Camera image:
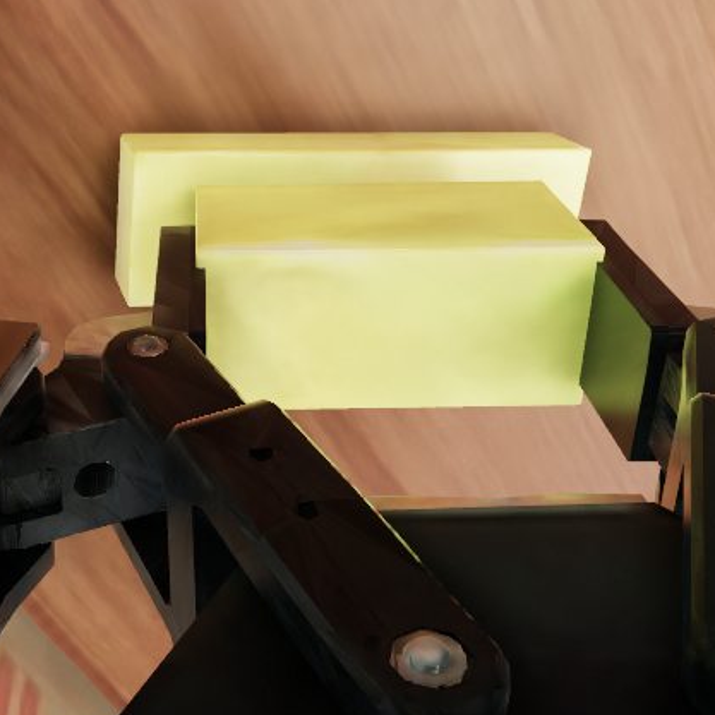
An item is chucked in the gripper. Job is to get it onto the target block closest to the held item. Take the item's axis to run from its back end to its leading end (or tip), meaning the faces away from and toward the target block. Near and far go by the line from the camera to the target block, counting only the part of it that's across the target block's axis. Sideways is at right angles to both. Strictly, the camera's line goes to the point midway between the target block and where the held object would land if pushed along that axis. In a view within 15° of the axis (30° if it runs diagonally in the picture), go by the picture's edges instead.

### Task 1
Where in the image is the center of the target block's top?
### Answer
[368, 226]

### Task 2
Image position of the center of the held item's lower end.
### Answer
[365, 253]

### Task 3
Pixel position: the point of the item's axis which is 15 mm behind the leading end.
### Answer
[379, 292]

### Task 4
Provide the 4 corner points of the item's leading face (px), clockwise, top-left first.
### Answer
[195, 183], [543, 178], [526, 319], [198, 324]

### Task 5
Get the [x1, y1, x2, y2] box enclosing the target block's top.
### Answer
[126, 148, 594, 309]

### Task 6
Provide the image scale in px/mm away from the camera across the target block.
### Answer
4.6

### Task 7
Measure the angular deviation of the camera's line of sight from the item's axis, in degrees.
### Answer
27

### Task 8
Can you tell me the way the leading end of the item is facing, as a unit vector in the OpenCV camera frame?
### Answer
[0.00, -0.39, 0.92]

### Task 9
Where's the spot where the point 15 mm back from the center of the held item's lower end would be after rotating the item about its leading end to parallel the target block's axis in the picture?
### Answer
[401, 287]

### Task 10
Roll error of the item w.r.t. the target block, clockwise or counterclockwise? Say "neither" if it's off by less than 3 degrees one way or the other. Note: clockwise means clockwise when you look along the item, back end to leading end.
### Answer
counterclockwise

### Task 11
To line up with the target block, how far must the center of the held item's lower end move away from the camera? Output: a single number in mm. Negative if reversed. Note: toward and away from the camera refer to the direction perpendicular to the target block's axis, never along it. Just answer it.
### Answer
1.8

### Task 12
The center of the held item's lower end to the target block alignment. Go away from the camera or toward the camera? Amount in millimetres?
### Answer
1.8 mm away

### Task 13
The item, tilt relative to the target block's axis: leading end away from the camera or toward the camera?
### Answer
away

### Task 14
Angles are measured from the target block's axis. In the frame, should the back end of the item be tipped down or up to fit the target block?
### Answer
up

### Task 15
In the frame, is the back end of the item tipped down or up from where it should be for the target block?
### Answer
down
